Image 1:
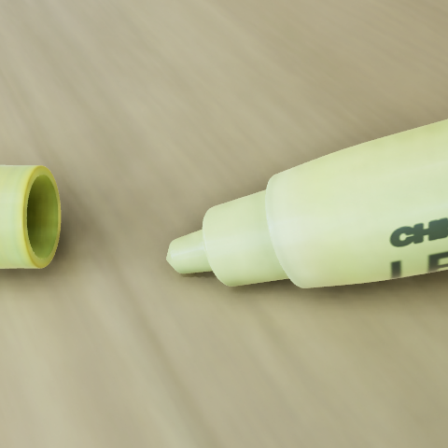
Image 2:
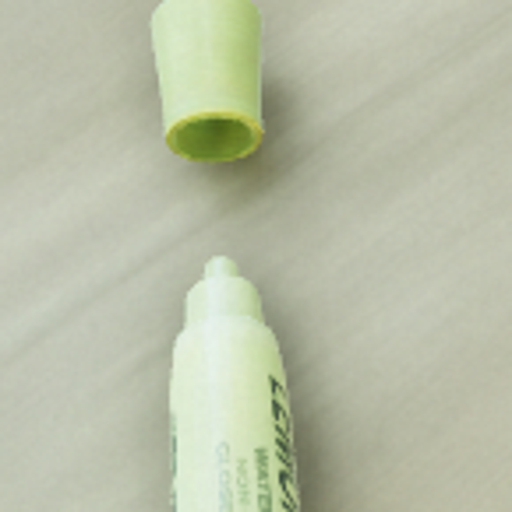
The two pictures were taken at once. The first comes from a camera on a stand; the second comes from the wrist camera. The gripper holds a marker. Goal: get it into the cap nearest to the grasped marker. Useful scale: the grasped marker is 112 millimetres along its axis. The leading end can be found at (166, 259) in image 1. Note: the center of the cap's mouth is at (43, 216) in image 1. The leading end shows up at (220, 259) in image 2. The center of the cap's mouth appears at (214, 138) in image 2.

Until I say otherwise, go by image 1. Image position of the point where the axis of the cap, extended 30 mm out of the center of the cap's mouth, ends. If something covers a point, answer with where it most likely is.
(247, 216)
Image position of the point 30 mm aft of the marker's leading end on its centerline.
(373, 211)
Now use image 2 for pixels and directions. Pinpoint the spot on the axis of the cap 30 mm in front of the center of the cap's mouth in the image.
(224, 309)
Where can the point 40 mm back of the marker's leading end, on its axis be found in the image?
(232, 457)
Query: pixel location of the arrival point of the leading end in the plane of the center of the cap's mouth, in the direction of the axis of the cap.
(214, 165)
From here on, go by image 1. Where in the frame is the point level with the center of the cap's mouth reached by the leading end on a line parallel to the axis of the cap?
(56, 257)
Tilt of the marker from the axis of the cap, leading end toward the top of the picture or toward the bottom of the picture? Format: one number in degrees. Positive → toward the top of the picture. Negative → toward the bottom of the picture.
-13
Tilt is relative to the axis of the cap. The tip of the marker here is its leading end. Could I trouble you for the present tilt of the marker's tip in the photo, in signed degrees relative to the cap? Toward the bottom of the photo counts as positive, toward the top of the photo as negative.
+13°
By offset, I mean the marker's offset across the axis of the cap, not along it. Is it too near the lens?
No
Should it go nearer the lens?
Yes
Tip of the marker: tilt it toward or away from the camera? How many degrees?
Toward, 14°
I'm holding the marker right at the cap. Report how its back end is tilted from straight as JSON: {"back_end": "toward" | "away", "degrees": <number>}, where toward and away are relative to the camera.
{"back_end": "toward", "degrees": 14}
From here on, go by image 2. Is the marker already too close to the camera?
No
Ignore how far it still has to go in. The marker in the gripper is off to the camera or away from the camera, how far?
Away from the camera, 9 mm.
